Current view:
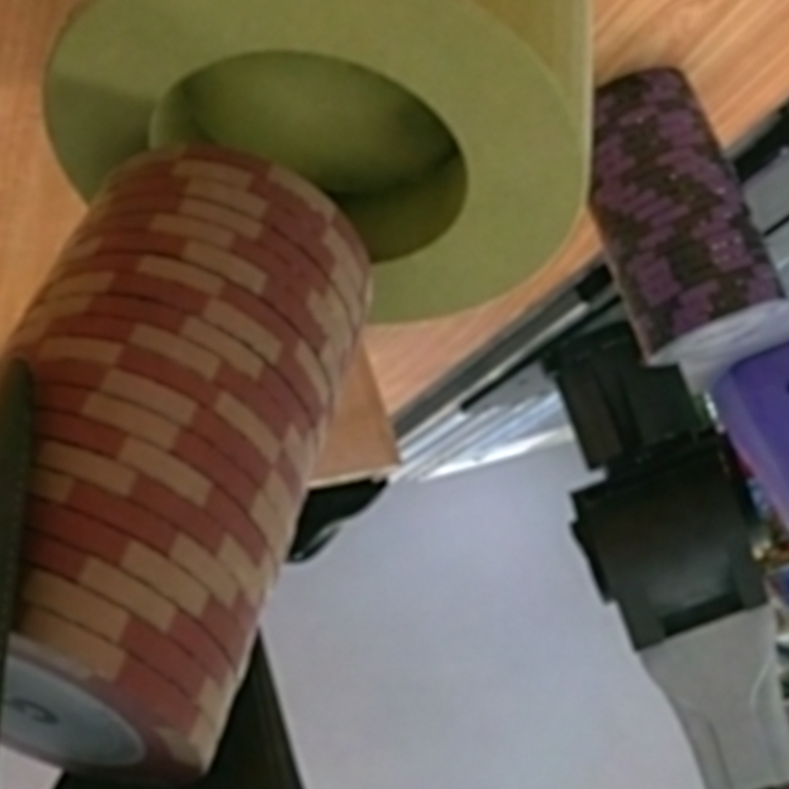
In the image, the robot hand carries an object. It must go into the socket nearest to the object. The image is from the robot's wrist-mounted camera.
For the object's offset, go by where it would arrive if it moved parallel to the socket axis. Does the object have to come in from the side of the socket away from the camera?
Yes
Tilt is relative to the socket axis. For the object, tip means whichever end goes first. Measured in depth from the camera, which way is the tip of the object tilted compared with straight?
Away from the camera
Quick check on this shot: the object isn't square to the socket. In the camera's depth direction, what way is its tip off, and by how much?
Away from the camera, 8°
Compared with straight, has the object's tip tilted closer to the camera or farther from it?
Farther from the camera.
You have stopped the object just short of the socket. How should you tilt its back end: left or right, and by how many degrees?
Right, 7°
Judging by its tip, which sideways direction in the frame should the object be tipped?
Left
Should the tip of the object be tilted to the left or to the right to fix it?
The tip should be tilted to the left.
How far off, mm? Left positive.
6.7 mm
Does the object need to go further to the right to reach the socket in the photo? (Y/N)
Y
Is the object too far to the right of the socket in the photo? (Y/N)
N
